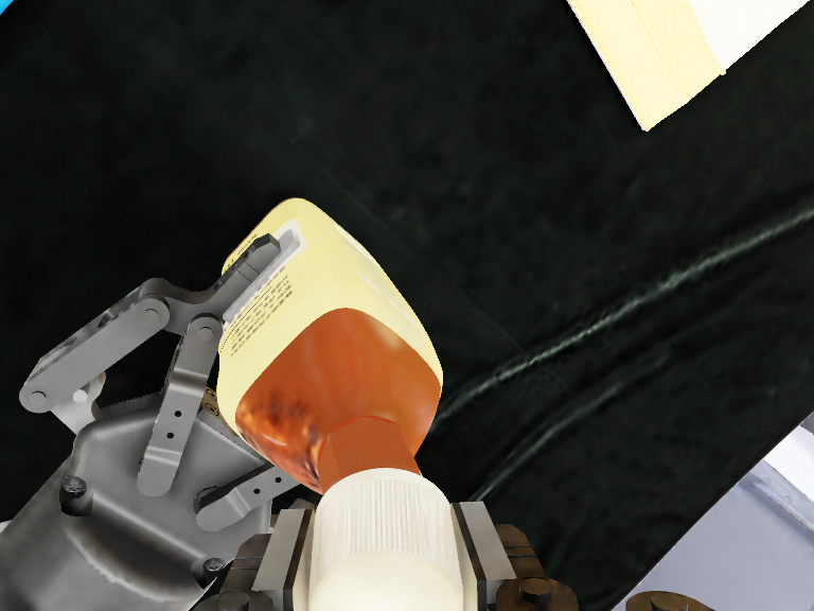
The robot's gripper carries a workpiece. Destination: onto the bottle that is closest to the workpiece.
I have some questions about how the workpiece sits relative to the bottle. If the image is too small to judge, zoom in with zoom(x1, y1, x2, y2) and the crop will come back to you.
zoom(210, 351, 470, 611)
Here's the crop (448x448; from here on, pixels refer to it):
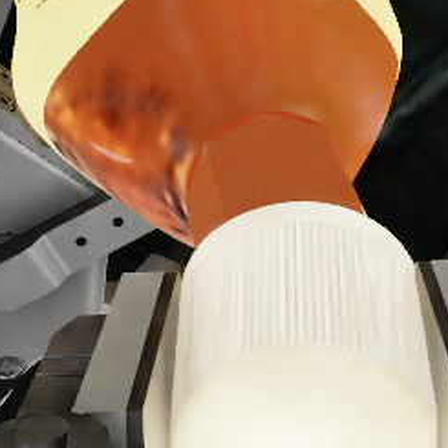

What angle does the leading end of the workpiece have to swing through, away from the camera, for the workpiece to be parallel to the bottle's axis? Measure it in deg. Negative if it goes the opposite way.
1

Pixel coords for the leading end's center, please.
[302, 296]

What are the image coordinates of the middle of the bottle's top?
[296, 269]

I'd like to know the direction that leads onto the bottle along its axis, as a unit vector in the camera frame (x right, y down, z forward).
[-0.24, -0.32, 0.92]

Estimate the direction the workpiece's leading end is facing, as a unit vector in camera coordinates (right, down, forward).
[-0.05, -0.39, 0.92]

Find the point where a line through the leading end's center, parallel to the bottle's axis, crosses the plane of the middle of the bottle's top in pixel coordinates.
[291, 267]

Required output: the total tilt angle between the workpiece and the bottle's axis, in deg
12°
